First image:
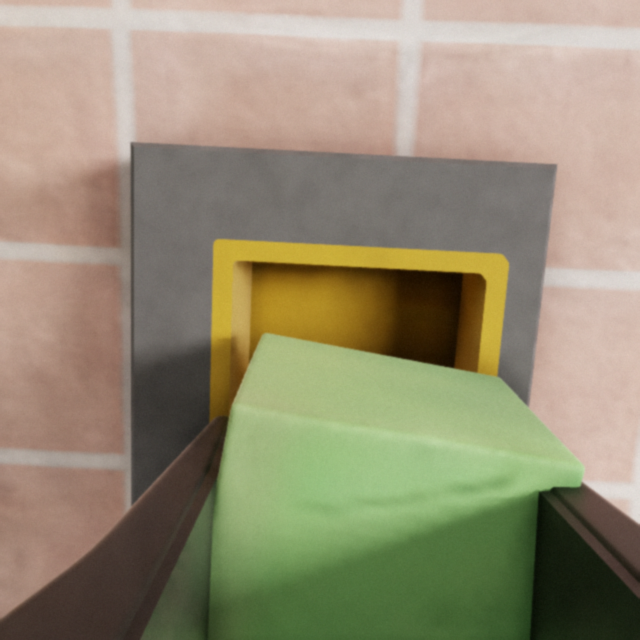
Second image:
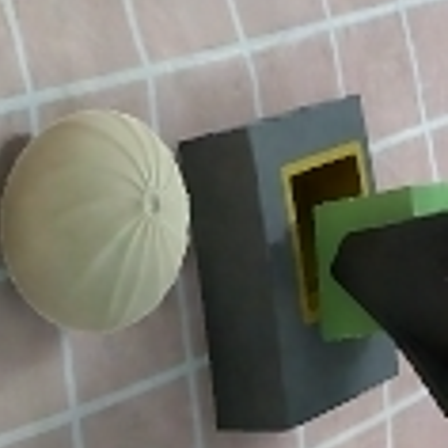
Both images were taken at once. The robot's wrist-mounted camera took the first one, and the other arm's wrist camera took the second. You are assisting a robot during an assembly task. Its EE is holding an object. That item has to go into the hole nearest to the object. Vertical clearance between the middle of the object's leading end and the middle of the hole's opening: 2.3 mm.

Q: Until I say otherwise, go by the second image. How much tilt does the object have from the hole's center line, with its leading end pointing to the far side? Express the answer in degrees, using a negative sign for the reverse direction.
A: -3.2
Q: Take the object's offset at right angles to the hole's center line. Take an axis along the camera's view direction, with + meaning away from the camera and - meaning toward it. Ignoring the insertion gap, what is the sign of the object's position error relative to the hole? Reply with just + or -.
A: +
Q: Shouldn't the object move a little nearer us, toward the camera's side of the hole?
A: Yes
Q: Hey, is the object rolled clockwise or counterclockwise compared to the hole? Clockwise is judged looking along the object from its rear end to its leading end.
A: Clockwise
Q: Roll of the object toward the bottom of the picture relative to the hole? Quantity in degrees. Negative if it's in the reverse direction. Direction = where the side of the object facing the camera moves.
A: -8.4
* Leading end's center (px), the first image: (357, 468)
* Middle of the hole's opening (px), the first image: (351, 390)
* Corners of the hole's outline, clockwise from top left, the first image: (232, 259), (487, 273), (463, 514), (226, 498)
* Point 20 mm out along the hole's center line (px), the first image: (351, 442)
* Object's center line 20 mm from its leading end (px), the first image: (368, 537)
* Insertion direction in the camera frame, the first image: [0.04, -0.20, 0.98]
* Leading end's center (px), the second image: (348, 269)
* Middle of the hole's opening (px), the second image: (334, 230)
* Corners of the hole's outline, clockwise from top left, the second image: (288, 175), (356, 152), (375, 283), (308, 312)
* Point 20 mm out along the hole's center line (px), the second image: (388, 222)
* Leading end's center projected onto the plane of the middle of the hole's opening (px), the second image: (342, 269)
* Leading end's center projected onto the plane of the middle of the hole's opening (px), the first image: (357, 461)
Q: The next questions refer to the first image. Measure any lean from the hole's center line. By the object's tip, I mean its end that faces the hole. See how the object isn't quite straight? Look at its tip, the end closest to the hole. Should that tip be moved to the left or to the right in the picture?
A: Right
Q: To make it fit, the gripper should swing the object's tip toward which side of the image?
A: Right
